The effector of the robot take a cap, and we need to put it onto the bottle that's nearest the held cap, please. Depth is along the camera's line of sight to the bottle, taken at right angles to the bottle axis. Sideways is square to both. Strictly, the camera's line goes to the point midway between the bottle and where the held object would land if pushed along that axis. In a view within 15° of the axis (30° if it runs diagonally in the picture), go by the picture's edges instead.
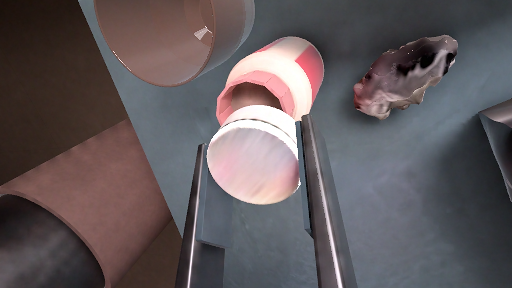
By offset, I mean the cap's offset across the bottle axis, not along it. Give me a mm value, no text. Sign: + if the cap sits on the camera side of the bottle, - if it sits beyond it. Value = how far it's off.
-6.6
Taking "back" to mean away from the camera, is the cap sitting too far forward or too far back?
too far back
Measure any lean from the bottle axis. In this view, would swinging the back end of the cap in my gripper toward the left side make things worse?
No
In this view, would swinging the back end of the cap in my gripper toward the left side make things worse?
No
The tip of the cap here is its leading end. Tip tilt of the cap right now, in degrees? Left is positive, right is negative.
+6°
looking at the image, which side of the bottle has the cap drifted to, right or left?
right
